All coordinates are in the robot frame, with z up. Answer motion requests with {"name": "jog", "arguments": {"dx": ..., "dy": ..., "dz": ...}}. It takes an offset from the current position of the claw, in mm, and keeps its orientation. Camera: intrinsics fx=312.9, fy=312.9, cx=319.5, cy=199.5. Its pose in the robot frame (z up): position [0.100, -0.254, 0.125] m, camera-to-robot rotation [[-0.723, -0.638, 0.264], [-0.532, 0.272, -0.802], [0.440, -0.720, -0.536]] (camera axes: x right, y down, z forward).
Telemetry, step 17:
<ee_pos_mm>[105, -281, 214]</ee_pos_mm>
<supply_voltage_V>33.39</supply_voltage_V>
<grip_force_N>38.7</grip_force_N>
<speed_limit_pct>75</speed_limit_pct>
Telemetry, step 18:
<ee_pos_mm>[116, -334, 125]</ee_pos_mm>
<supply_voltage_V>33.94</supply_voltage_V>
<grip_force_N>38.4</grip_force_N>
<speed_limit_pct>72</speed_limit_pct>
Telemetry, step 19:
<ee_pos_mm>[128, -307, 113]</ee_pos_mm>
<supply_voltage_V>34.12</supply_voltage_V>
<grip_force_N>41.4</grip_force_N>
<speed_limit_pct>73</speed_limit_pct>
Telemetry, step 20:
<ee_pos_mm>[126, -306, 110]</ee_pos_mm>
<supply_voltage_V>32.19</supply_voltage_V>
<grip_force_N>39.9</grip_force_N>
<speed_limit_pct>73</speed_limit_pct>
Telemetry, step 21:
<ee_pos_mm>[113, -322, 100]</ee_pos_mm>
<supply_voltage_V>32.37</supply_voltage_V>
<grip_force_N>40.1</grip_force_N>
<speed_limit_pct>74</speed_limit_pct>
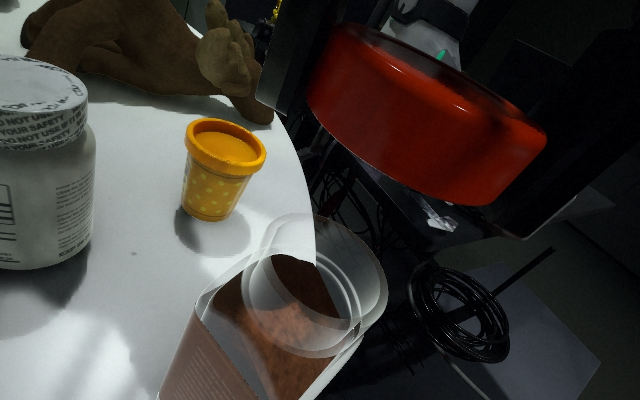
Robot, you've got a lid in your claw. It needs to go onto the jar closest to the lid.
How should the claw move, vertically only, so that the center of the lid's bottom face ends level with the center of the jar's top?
{"name": "jog", "arguments": {"dx": 0, "dy": 0, "dz": -38}}
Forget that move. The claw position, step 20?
[126, -306, 110]
